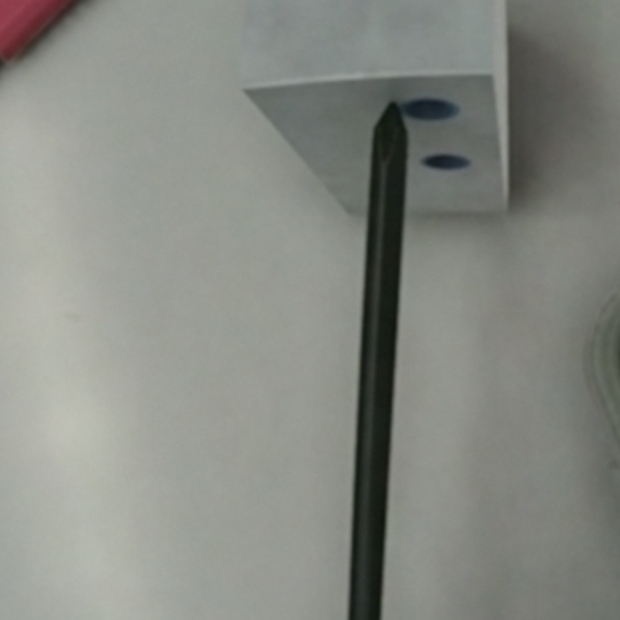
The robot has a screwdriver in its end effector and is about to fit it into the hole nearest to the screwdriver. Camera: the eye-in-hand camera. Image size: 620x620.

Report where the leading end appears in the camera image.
(392, 102)
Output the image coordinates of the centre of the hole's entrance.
(429, 109)
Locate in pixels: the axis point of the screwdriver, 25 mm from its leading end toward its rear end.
(380, 308)
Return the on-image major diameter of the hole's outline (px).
50
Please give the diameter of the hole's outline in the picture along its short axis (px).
19
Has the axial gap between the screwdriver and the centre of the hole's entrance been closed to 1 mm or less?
Yes
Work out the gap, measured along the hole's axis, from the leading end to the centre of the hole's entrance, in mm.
0.2
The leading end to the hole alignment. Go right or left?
Right
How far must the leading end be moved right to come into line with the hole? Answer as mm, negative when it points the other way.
4.3
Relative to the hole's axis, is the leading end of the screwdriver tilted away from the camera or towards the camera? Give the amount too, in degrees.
8 degrees towards
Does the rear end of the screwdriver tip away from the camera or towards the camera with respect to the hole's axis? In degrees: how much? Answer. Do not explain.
8 degrees away
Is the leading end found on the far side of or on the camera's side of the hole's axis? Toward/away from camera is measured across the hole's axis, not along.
Camera's side
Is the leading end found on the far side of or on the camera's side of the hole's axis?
Camera's side
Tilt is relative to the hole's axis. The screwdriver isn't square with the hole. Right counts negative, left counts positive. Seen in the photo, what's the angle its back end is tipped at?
2°
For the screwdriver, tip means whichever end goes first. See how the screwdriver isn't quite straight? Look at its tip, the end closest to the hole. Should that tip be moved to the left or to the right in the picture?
Left
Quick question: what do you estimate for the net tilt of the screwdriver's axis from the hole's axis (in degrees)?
8
